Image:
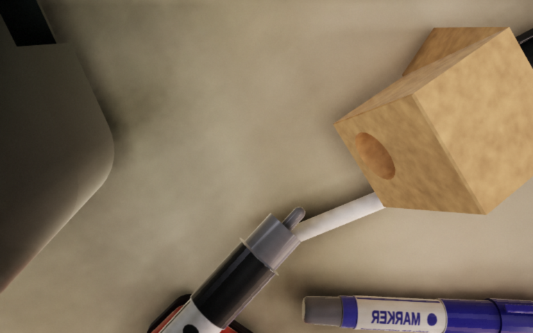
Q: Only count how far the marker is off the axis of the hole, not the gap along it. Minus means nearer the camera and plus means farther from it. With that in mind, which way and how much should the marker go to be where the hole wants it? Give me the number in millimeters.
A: -6.7 mm
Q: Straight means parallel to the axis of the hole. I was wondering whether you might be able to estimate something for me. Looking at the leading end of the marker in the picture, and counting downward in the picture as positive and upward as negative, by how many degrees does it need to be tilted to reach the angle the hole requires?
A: +11°
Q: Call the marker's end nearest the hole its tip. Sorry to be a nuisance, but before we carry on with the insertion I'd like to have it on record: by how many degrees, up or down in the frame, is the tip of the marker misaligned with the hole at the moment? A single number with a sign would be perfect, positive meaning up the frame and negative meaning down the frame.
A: +11°
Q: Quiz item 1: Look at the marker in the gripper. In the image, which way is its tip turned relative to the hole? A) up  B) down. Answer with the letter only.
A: A
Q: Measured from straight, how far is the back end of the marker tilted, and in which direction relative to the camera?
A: 10°, away from the camera
